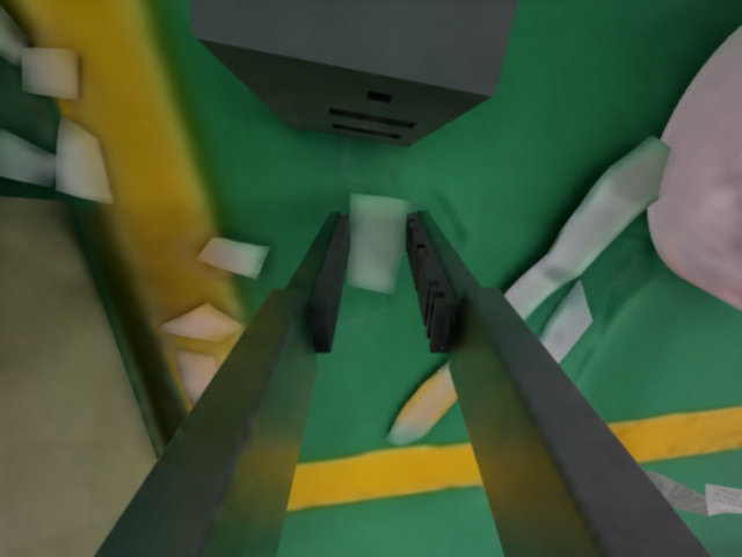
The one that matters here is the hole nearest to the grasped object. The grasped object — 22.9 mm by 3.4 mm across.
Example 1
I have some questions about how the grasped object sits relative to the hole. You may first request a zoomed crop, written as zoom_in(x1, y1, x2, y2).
zoom_in(240, 90, 520, 370)
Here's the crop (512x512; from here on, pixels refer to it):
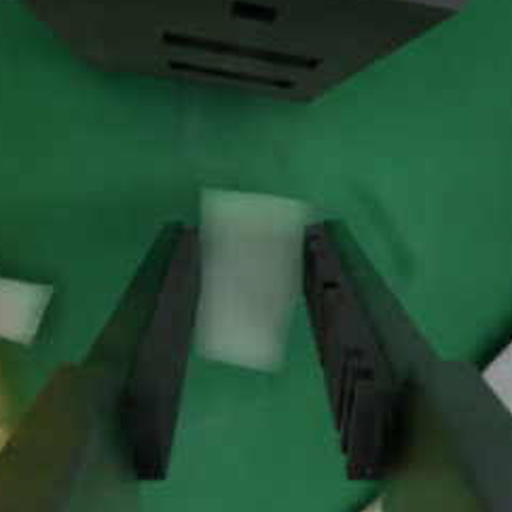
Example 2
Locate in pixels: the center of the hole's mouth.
[240, 51]
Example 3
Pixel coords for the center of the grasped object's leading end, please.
[260, 194]
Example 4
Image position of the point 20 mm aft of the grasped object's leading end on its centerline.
[245, 296]
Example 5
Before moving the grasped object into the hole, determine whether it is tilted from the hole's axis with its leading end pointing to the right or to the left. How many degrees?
0 degrees
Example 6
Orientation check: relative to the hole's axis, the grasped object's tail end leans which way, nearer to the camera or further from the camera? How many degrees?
4 degrees nearer
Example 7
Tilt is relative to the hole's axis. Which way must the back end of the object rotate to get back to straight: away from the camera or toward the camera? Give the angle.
Away from the camera, 4°
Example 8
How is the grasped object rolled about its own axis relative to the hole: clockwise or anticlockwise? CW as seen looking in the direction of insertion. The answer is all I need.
Anticlockwise
